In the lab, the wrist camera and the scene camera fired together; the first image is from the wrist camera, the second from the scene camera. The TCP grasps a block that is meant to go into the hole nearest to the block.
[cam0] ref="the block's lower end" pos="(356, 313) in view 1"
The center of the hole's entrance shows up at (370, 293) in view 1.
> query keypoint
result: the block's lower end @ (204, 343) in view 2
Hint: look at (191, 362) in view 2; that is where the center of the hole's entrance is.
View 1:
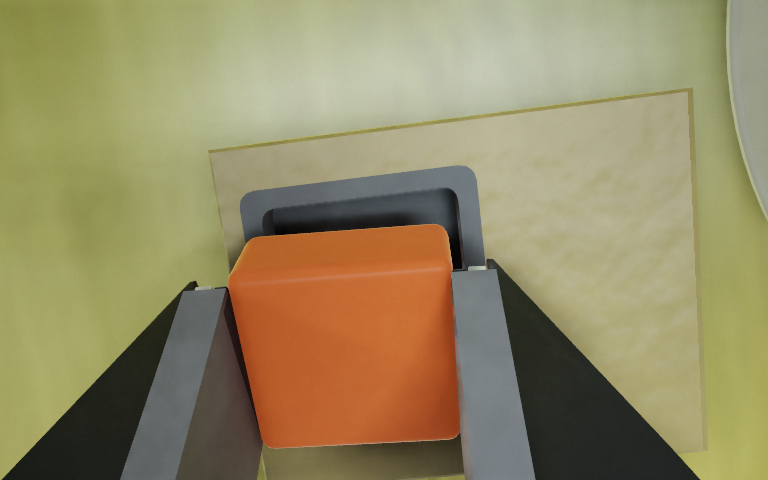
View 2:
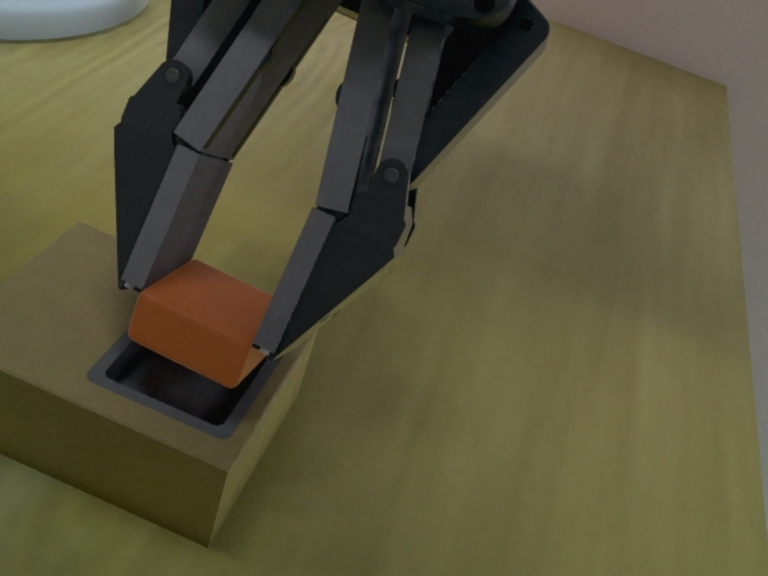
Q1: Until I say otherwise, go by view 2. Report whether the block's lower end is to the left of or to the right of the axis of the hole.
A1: right
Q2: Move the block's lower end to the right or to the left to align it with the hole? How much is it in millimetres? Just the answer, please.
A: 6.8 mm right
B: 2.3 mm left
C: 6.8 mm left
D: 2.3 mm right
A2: B
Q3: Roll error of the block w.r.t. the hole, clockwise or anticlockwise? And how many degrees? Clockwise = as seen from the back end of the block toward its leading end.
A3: clockwise, 2°
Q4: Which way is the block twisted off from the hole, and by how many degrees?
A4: Clockwise, 2°
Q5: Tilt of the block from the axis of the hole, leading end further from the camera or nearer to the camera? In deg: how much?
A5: nearer, 13°
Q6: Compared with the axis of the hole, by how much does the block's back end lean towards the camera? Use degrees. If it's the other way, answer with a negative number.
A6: -13
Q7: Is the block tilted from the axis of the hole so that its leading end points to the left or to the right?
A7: left
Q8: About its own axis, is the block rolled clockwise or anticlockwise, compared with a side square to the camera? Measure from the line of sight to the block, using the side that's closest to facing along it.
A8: clockwise
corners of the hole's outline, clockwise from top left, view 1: (260, 210), (456, 186), (477, 374), (290, 394)
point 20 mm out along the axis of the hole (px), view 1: (362, 330)
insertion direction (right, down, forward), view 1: [0.03, -0.18, 0.98]
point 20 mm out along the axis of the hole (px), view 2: (202, 306)
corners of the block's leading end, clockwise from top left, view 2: (123, 339), (179, 299), (276, 347), (232, 393)
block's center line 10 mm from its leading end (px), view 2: (215, 311)
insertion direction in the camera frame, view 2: [-0.27, 0.76, 0.59]
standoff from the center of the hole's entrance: 7.4 mm
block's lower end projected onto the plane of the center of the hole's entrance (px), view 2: (199, 363)
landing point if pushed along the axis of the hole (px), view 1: (359, 300)
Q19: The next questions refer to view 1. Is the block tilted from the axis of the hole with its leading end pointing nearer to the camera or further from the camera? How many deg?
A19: nearer, 14°
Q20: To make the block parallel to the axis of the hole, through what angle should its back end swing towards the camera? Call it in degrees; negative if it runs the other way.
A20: 14
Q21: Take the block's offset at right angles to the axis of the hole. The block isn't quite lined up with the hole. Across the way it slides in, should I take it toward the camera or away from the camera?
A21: toward
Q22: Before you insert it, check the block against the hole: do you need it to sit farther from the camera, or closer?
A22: Closer
